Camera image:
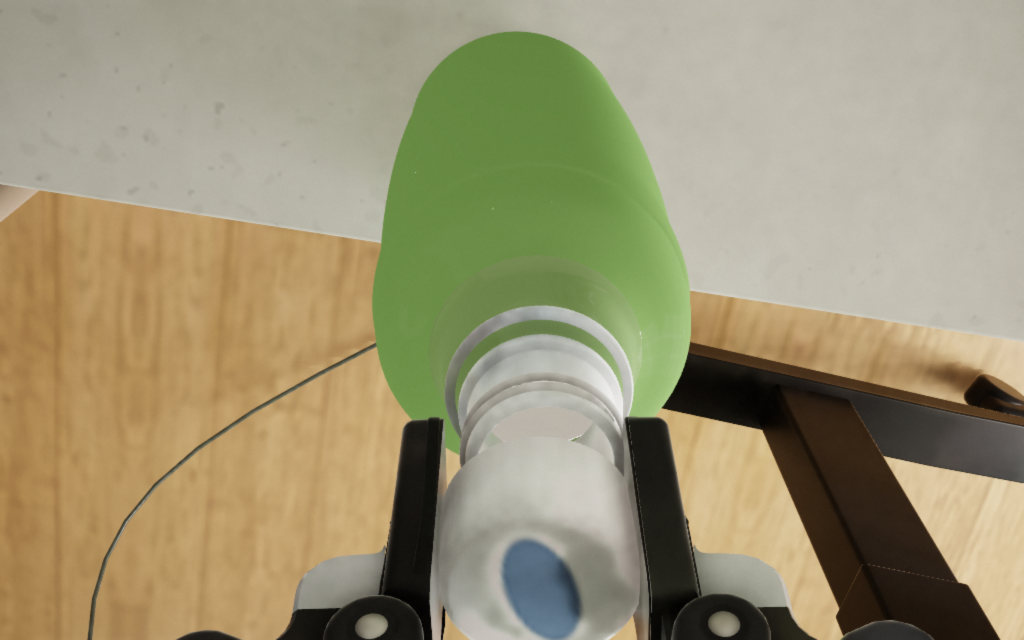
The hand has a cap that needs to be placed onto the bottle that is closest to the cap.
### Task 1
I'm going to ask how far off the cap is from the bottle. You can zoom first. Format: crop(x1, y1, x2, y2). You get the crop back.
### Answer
crop(340, 300, 680, 640)
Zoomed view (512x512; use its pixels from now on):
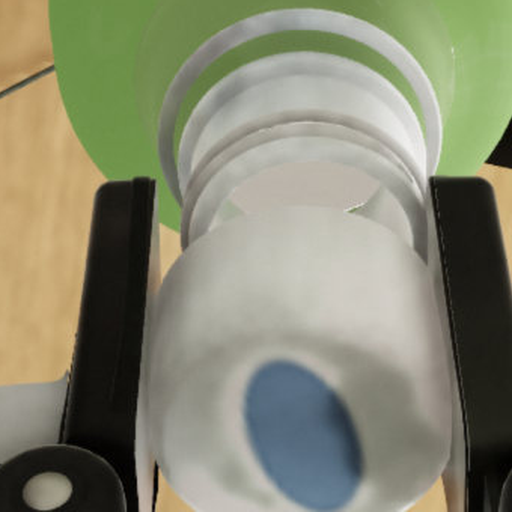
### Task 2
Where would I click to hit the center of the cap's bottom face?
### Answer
x=297, y=322
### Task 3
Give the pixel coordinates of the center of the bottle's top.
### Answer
x=310, y=253
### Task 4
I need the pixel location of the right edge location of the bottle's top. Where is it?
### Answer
x=432, y=245
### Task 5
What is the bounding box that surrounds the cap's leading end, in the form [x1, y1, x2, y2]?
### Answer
[153, 204, 442, 429]
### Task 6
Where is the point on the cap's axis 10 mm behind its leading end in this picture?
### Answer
x=300, y=388
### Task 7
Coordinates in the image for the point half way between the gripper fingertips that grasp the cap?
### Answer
x=295, y=243
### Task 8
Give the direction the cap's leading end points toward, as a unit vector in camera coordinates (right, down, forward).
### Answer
[-0.01, -0.50, 0.87]
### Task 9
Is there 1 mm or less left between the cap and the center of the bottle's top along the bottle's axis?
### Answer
no
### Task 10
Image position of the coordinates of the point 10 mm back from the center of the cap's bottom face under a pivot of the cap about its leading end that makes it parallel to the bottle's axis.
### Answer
x=301, y=380
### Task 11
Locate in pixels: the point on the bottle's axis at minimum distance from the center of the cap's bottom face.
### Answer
x=312, y=285
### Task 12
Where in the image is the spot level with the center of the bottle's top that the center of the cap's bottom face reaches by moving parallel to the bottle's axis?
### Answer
x=295, y=289
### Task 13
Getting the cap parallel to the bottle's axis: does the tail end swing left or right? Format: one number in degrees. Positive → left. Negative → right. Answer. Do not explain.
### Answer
0
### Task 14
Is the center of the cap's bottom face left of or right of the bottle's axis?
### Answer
left
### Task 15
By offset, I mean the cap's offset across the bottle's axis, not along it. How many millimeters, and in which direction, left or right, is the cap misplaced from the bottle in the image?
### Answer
1.8 mm, left
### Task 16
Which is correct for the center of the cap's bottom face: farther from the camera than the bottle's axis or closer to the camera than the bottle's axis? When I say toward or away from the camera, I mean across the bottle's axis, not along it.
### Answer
farther
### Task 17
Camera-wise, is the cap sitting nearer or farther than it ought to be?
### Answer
farther
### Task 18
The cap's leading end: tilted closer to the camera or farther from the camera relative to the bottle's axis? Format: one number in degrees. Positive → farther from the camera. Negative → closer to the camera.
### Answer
-5
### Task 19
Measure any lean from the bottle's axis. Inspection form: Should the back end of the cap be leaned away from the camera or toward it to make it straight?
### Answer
The back end should be leaned 5° toward the camera.
